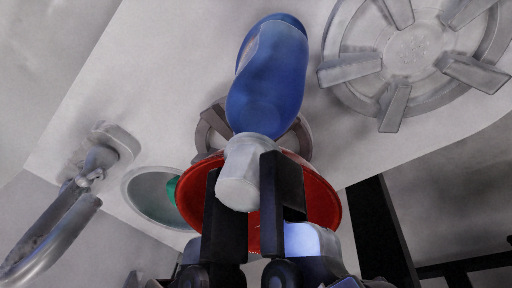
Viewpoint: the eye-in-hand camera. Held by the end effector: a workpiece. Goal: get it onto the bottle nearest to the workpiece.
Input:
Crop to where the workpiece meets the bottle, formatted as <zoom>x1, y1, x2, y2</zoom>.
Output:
<zoom>130, 10, 340, 220</zoom>
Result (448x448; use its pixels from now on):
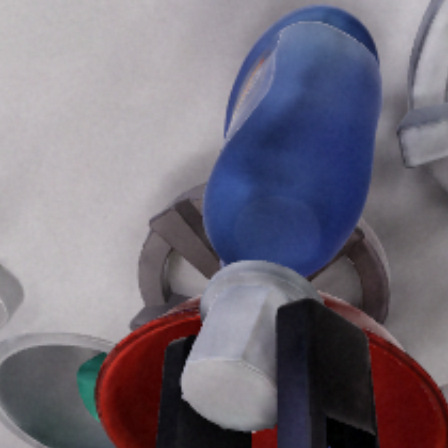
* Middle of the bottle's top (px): (276, 235)
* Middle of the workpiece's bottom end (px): (265, 310)
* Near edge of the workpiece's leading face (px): (275, 261)
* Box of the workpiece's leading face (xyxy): [206, 258, 328, 355]
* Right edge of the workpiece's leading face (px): (326, 327)
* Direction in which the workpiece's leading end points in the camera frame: [0.25, -0.60, 0.76]
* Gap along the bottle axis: 33.5 mm
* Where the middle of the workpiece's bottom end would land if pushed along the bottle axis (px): (282, 220)
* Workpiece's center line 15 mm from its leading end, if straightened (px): (255, 365)
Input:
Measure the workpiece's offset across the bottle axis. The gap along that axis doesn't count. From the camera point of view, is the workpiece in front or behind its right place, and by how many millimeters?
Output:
In front, 5.1 mm
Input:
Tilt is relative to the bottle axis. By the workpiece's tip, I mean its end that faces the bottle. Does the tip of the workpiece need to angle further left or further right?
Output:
Further left
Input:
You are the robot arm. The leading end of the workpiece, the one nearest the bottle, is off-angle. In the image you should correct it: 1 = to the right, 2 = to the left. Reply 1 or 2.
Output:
2
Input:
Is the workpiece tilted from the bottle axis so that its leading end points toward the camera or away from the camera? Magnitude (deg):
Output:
1 deg away
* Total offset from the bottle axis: 5.1 mm
